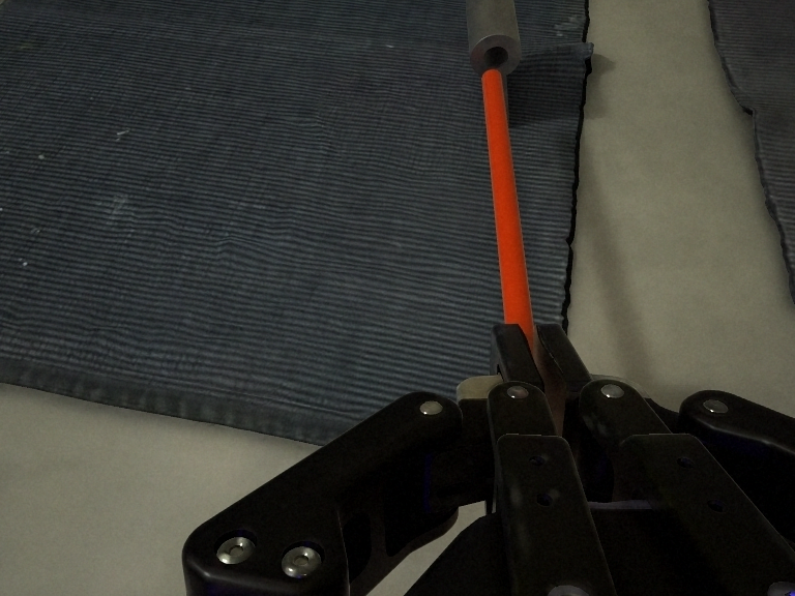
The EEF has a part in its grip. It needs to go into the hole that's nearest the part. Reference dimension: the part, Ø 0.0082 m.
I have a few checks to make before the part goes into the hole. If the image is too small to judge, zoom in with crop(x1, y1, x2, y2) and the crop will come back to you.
crop(450, 10, 560, 120)
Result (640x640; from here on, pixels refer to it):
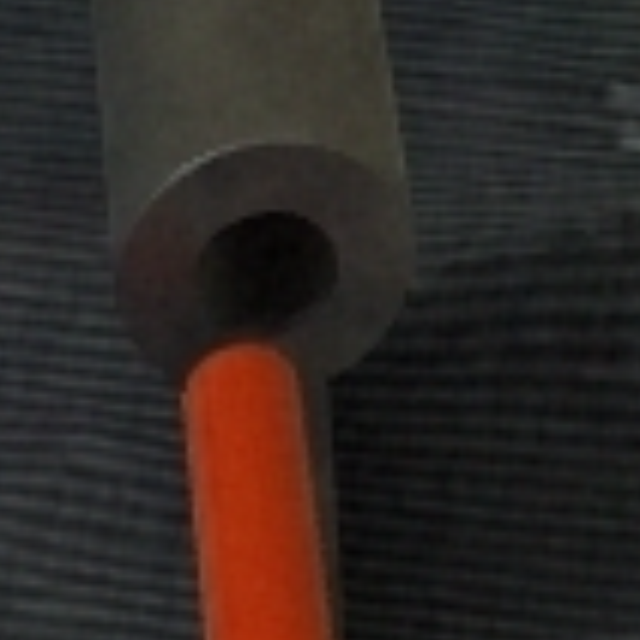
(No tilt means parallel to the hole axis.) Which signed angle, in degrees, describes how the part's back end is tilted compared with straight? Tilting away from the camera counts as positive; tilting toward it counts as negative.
-3.2°
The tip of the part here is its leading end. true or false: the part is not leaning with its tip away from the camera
false
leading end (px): x=241, y=391
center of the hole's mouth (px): x=265, y=275
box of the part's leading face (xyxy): [182, 340, 300, 442]
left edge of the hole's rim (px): x=192, y=289
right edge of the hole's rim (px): x=338, y=261
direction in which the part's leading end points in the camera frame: [0.02, -0.81, 0.59]
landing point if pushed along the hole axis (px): x=230, y=288
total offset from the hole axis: 3 mm
